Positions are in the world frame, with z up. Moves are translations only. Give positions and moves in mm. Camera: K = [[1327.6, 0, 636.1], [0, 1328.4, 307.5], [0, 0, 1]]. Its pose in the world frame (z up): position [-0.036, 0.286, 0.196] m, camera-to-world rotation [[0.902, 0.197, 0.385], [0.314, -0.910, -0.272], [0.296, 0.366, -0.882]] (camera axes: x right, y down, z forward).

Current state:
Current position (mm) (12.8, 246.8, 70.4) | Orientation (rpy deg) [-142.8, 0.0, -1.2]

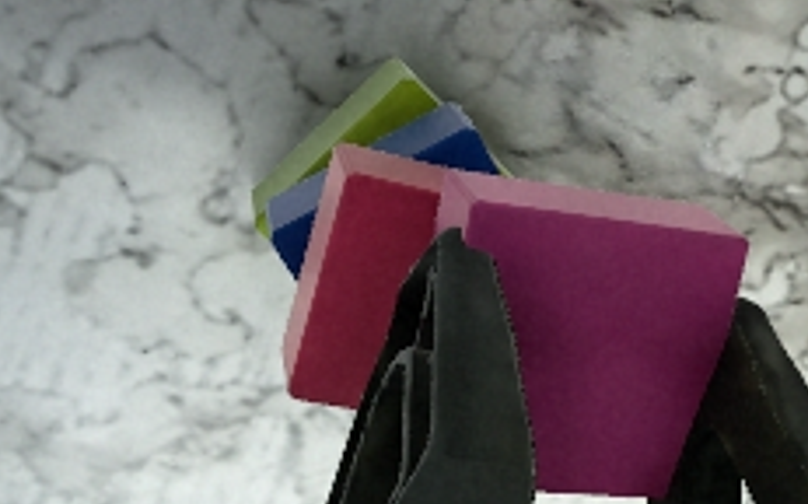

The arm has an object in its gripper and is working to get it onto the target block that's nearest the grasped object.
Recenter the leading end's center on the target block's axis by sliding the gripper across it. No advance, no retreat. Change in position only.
(-7.8, -8.3, 0.0)

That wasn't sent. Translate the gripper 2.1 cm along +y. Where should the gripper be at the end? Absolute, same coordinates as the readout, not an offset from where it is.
(12.8, 267.8, 70.4)

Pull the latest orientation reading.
[-142.8, 0.0, -1.2]
